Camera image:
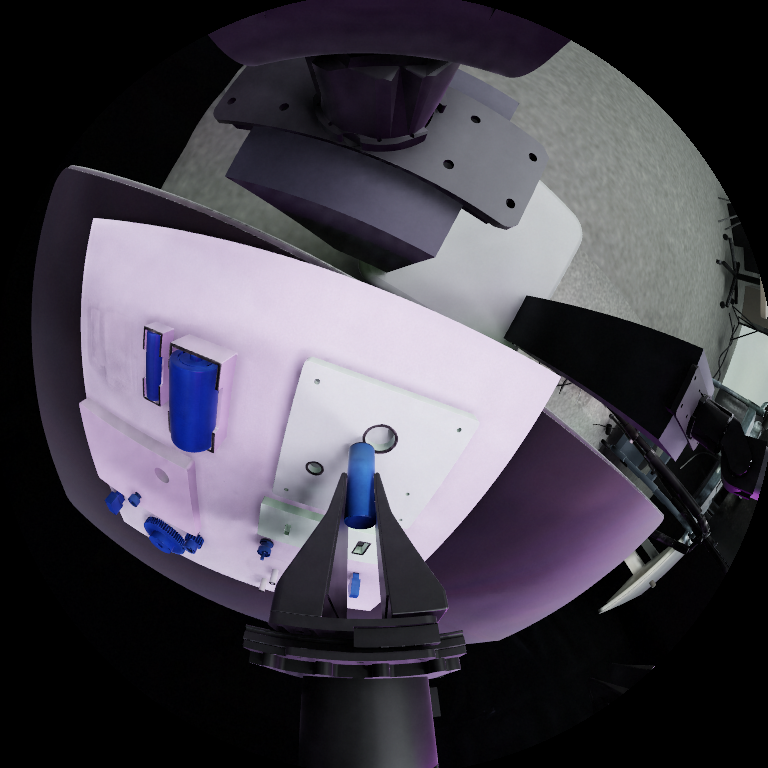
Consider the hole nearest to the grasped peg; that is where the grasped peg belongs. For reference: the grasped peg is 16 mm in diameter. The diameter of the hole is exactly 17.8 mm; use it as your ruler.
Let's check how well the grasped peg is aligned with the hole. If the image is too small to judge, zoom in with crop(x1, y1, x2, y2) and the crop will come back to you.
crop(300, 410, 430, 540)
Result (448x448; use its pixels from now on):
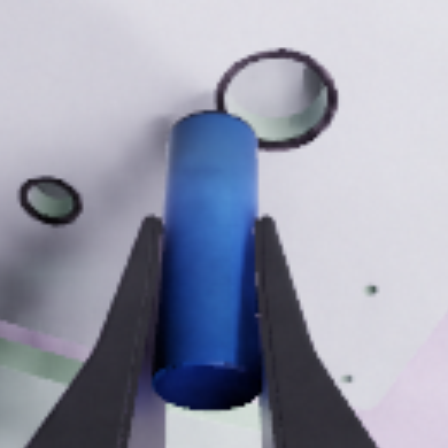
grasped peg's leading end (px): (212, 139)
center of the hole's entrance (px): (276, 101)
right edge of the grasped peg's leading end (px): (257, 139)
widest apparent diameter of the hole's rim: 103 px
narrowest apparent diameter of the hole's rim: 84 px
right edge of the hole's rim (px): (328, 101)
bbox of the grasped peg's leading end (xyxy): [167, 108, 257, 168]
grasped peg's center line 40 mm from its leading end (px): (208, 332)
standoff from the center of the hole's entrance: 2.4 mm
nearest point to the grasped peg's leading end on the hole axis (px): (277, 109)
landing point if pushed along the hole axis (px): (213, 131)
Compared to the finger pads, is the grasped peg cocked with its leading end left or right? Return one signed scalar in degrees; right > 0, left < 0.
0.0
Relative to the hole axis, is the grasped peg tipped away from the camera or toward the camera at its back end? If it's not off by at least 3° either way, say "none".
away
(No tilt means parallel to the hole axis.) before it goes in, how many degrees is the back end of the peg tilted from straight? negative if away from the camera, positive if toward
-10.5°
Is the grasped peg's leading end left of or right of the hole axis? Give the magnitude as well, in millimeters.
left, 11.3 mm
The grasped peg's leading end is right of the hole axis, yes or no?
no
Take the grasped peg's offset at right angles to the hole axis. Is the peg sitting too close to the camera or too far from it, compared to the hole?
Too far
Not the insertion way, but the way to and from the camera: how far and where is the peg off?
6.7 mm too far from the camera
